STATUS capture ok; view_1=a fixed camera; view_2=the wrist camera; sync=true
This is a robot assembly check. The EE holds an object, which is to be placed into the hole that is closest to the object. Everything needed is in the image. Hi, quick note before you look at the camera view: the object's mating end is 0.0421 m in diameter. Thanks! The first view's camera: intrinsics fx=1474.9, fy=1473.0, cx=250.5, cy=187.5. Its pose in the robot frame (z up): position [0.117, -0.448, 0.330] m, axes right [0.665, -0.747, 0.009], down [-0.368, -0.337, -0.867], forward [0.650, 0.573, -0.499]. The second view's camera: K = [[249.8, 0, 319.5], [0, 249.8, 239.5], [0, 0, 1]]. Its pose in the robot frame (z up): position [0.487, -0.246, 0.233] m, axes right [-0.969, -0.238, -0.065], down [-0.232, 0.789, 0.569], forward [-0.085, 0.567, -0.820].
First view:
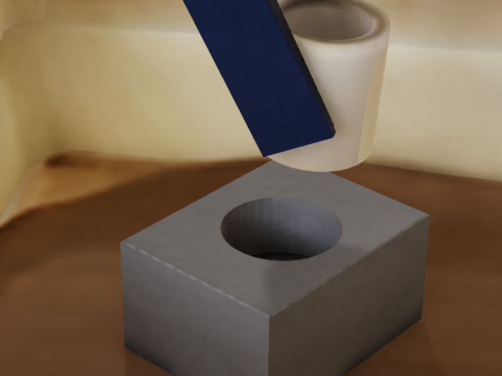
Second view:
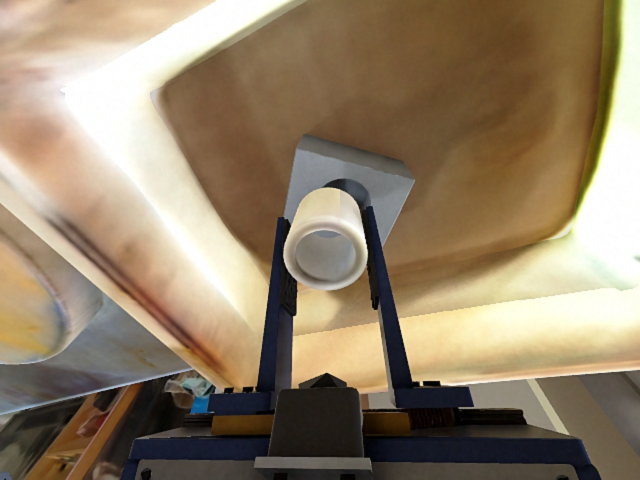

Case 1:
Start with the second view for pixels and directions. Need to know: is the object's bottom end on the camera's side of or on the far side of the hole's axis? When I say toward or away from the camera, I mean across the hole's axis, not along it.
Camera's side
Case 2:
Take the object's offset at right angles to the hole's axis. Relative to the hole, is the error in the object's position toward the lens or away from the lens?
Toward the lens
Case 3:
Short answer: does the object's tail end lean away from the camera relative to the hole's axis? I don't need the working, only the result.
No
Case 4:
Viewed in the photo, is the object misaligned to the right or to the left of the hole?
Left
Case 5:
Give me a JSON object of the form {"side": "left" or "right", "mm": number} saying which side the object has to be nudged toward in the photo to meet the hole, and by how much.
{"side": "right", "mm": 10}
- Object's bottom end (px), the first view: (312, 141)
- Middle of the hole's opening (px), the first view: (281, 227)
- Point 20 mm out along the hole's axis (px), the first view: (282, 178)
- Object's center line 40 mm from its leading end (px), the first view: (325, 38)
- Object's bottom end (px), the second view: (328, 217)
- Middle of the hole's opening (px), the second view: (342, 205)
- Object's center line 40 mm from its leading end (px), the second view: (325, 249)
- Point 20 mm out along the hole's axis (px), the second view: (343, 217)
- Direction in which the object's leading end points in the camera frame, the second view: [0.06, -0.50, 0.87]
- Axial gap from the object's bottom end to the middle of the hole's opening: 3.2 cm
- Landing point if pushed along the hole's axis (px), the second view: (329, 197)
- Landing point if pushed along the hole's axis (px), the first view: (309, 219)
